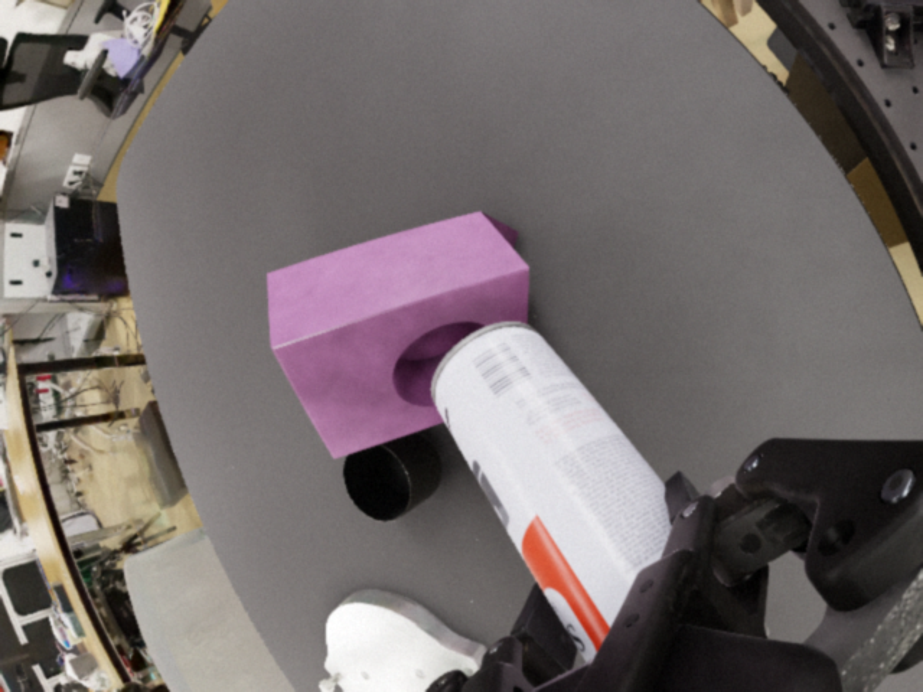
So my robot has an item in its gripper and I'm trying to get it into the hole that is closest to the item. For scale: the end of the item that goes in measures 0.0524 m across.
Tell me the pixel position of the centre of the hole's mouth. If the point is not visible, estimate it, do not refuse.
(449, 367)
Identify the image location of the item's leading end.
(487, 370)
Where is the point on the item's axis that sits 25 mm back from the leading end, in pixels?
(517, 413)
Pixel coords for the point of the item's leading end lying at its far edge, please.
(501, 401)
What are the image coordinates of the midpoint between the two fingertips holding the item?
(626, 549)
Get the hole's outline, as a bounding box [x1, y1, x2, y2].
[392, 322, 503, 406]
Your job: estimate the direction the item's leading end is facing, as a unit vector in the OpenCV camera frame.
[-0.42, -0.63, 0.65]
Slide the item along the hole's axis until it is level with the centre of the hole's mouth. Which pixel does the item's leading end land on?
(471, 341)
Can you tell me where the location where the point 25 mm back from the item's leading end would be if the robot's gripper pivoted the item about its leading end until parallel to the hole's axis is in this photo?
(513, 415)
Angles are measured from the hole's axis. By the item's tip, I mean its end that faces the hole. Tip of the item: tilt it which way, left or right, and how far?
5° to the right
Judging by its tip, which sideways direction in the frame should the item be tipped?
Right
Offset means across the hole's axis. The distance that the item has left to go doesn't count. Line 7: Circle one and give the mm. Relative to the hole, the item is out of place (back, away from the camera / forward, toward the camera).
Forward, toward the camera, 9 mm
